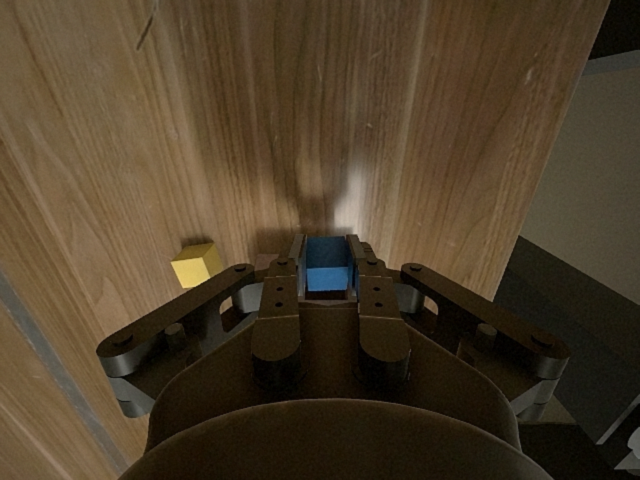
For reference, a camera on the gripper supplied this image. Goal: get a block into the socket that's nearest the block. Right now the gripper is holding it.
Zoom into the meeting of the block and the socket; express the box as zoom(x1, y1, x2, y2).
zoom(280, 220, 380, 320)
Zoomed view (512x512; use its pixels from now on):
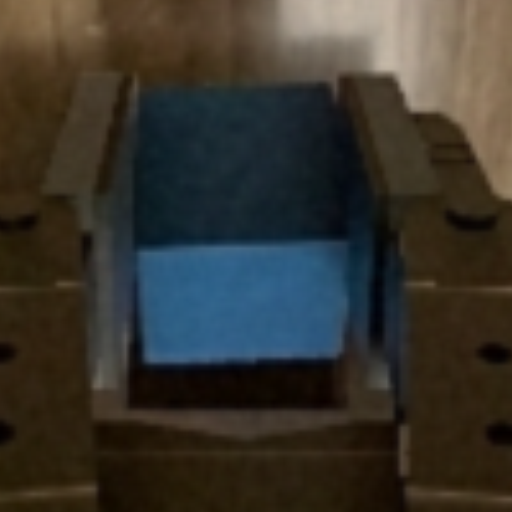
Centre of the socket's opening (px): (231, 310)
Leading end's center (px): (237, 279)
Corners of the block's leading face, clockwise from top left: (142, 208), (321, 201), (341, 357), (144, 365)
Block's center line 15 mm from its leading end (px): (238, 211)
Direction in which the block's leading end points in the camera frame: [0.01, 0.67, 0.74]
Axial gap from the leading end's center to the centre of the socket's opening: 3.0 mm
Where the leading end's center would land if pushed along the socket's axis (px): (237, 291)

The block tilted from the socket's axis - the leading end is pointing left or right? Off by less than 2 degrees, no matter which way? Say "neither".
neither

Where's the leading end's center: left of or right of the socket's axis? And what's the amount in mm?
0.6 mm right

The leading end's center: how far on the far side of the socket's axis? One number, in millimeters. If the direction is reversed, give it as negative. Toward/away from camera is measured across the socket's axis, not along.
3.1

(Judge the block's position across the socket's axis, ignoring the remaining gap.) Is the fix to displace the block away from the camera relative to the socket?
No
